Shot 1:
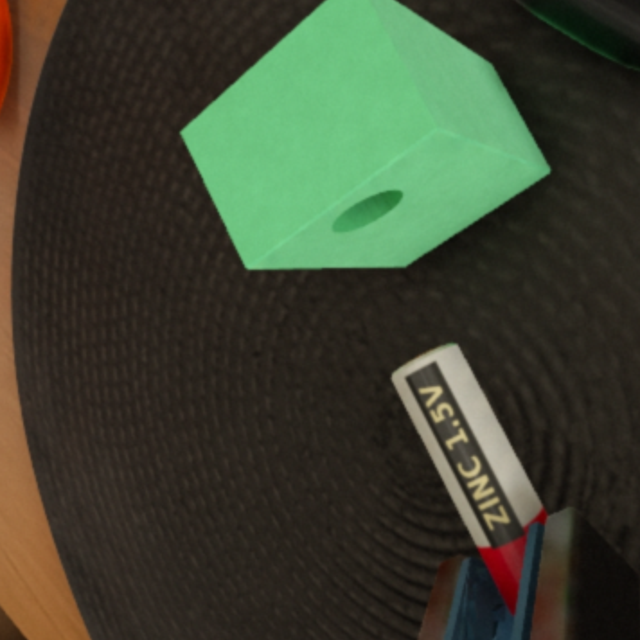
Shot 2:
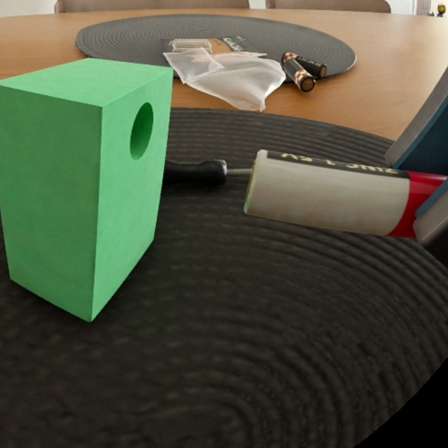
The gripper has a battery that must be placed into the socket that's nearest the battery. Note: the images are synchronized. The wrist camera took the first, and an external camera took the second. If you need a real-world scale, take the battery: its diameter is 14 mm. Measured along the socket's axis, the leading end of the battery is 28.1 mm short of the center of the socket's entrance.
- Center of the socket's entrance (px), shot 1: [367, 211]
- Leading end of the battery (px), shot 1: [421, 357]
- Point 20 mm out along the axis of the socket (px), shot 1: [416, 306]
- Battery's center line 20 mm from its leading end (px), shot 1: [471, 452]
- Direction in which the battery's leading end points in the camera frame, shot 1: [-0.45, -0.88, 0.14]
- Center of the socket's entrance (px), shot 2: [142, 131]
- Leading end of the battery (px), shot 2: [249, 181]
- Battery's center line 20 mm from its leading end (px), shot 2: [334, 195]
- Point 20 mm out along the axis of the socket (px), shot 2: [221, 147]
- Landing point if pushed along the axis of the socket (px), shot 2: [132, 155]
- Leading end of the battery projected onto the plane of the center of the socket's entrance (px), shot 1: [356, 228]

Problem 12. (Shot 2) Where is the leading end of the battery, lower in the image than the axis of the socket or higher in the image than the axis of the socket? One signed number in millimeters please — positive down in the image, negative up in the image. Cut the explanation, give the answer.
6.2

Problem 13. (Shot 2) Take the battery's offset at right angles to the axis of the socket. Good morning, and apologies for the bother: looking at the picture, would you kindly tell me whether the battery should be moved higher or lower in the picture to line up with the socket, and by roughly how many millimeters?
Higher, by 6.2 mm

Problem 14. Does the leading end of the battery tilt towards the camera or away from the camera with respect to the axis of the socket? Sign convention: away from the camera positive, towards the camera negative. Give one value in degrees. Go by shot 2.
0

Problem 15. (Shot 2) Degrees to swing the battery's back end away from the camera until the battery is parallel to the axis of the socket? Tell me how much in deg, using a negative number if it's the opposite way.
0

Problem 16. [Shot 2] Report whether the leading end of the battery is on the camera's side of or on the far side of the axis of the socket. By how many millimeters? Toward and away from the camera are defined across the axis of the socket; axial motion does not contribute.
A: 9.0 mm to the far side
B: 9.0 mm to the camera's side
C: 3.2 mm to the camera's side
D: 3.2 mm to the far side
C

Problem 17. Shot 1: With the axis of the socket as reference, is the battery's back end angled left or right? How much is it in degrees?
0°

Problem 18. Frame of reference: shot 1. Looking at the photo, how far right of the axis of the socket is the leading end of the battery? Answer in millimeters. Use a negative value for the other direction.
-3.3

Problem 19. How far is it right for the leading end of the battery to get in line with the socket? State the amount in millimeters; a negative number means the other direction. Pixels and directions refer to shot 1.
3.3
